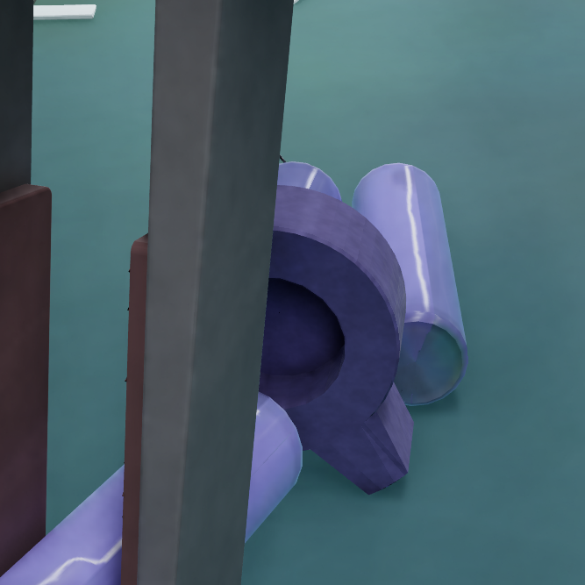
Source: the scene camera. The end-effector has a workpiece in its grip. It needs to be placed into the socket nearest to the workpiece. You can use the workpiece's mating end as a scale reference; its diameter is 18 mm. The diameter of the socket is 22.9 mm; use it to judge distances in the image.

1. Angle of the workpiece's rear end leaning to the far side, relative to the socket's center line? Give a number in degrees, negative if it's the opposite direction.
-3
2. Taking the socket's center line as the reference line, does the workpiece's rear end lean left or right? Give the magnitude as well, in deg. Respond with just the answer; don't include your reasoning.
Left, 15°
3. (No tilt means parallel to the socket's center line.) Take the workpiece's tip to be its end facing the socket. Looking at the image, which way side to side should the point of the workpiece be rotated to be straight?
Left
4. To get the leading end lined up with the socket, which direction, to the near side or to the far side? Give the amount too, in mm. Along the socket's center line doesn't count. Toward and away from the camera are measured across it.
Near side, 0.4 mm
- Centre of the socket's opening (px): (270, 344)
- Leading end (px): (244, 443)
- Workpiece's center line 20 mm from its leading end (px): (184, 505)
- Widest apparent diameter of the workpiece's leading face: 130 px
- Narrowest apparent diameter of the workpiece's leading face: 108 px
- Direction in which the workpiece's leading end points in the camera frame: [0.38, -0.29, 0.88]
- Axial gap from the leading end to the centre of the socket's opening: 27.7 mm
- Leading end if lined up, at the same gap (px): (243, 440)
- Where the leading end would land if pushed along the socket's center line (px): (271, 347)
